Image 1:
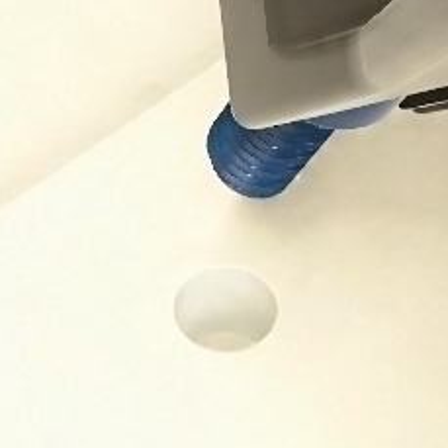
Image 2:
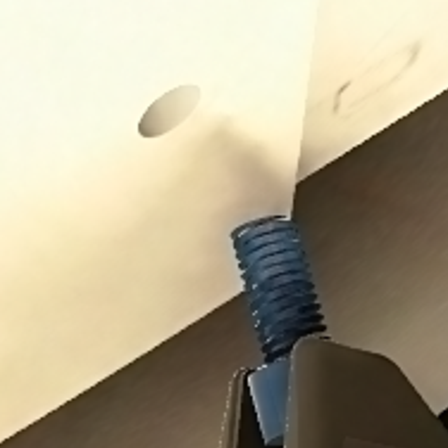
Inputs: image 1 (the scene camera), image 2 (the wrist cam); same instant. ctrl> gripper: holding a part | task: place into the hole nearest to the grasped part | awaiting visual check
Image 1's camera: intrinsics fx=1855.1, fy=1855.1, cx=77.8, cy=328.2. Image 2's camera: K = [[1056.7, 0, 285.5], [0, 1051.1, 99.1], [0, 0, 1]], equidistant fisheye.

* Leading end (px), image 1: (249, 155)
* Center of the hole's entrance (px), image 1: (225, 307)
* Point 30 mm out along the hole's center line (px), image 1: (230, 88)
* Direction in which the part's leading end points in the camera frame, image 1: [-0.26, 0.35, 0.90]
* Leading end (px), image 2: (263, 227)
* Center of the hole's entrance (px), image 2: (170, 112)
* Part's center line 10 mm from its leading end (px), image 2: (284, 306)
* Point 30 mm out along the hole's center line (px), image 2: (318, 298)
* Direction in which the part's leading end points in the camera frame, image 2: [-0.26, -0.87, 0.42]
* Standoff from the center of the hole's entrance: 18.0 mm
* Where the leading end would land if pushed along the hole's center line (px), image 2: (179, 122)
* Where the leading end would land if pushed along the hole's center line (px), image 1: (244, 279)
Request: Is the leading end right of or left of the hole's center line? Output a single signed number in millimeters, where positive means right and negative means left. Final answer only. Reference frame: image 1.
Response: +1.7
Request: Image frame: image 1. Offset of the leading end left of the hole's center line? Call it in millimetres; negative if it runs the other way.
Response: -1.7
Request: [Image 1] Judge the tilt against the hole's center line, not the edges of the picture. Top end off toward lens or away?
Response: toward
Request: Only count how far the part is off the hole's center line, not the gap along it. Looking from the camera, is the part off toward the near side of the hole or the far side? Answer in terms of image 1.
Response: Far side
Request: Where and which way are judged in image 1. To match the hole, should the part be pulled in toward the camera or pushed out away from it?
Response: Pulled in
